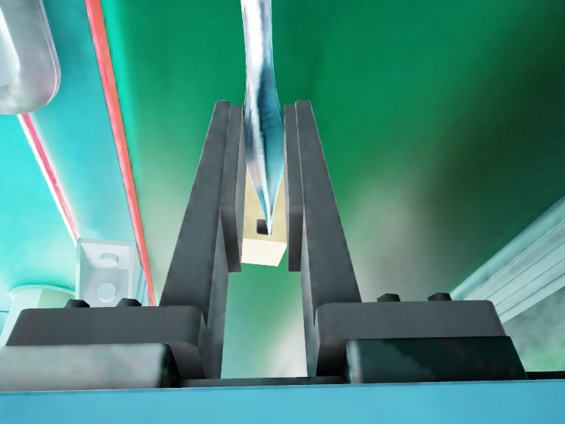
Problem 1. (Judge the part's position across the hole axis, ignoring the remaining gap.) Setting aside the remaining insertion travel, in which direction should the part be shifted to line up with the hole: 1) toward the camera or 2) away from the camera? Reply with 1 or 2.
2
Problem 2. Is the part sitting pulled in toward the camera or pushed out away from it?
Pulled in toward the camera, 8 mm.
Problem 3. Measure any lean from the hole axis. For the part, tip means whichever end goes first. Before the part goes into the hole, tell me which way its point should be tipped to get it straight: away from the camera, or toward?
Toward
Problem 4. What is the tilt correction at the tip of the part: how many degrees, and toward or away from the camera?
4° toward the camera
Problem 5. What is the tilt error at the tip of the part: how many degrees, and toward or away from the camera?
4° away from the camera
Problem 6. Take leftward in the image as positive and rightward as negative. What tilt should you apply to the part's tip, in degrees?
12°
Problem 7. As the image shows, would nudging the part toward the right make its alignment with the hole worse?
Yes
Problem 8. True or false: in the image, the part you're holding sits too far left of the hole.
False
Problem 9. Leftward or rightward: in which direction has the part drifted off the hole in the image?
Rightward
